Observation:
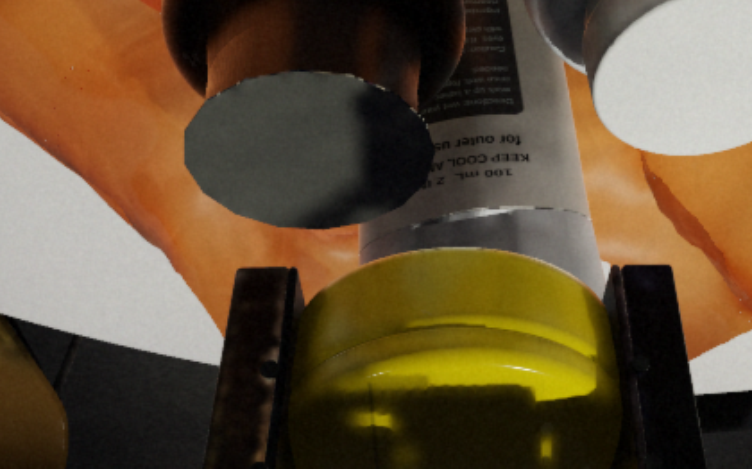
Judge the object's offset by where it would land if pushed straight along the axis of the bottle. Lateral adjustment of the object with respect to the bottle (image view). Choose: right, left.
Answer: Left

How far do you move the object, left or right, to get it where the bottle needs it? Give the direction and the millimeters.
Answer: 19.2 mm left

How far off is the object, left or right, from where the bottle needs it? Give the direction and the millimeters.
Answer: 19.2 mm right

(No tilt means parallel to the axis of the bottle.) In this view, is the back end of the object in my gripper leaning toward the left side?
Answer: Yes

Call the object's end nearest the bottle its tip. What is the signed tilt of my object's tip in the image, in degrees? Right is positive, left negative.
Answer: 3°

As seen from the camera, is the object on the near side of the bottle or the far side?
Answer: near

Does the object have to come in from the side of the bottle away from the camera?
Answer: No

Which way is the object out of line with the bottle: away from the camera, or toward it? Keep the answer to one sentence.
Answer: It is out of line toward the camera.

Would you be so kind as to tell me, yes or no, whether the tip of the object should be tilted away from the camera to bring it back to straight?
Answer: No

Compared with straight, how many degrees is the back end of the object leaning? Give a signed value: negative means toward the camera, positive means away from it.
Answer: -4°

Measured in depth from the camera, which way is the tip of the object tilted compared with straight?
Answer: Away from the camera
